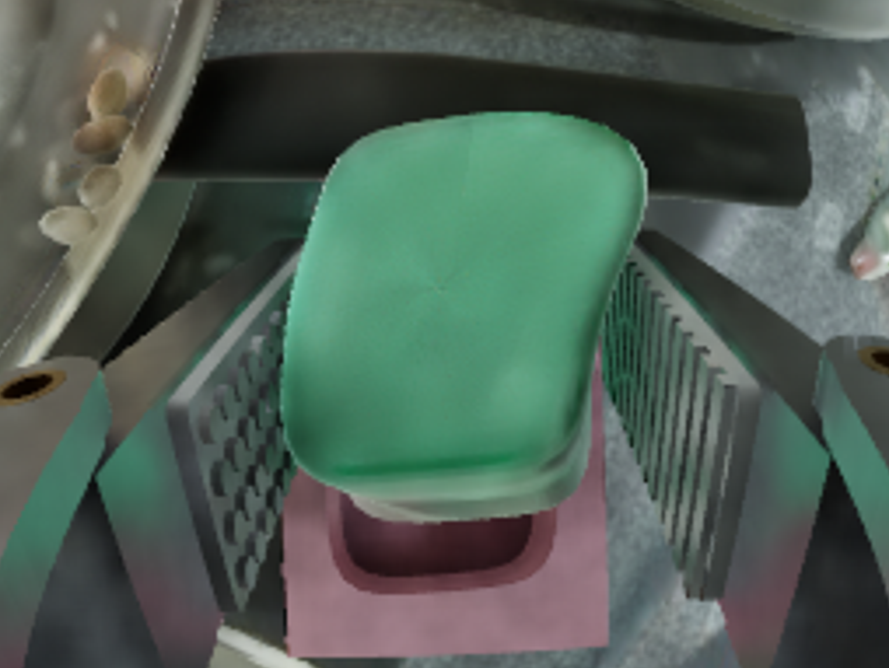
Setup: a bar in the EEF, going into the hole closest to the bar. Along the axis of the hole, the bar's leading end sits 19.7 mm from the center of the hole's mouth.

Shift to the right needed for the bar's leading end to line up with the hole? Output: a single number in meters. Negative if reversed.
-0.003

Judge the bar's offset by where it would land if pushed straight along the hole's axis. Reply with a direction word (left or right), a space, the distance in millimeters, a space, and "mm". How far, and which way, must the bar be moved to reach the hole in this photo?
left 3 mm

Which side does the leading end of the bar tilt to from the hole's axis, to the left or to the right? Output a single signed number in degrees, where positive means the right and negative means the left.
5

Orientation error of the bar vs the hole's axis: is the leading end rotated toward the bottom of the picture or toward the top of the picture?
Down

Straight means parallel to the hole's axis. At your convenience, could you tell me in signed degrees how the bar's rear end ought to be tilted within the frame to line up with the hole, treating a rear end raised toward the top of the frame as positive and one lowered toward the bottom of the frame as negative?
-4°

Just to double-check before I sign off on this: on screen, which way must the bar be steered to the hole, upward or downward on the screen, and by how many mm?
Downward, 12 mm
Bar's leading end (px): (466, 375)
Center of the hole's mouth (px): (444, 457)
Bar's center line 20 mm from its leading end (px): (464, 342)
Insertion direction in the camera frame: [-0.10, 0.04, 0.99]
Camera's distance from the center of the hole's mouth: 13.4 cm
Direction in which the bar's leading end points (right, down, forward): [-0.01, 0.11, 0.99]
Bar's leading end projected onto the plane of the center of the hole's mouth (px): (458, 391)
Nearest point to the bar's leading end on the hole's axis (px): (449, 452)
